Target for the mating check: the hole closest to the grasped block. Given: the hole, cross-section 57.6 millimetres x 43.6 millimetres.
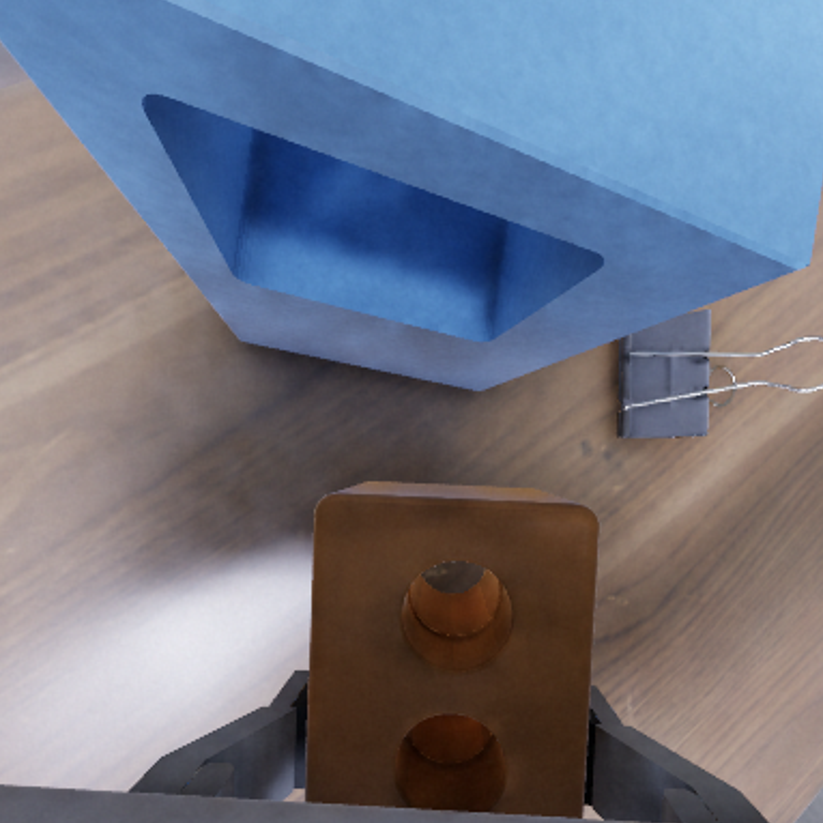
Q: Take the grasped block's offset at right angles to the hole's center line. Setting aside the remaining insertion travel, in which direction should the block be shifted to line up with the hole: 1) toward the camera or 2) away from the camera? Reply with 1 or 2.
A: 1
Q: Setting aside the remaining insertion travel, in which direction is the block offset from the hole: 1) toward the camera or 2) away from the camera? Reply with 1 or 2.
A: 2
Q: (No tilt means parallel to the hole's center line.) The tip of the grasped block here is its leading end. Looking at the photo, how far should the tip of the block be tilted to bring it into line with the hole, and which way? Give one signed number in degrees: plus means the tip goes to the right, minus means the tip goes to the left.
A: 6°
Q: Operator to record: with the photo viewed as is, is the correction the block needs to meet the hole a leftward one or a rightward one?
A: Leftward
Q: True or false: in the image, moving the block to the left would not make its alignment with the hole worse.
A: True
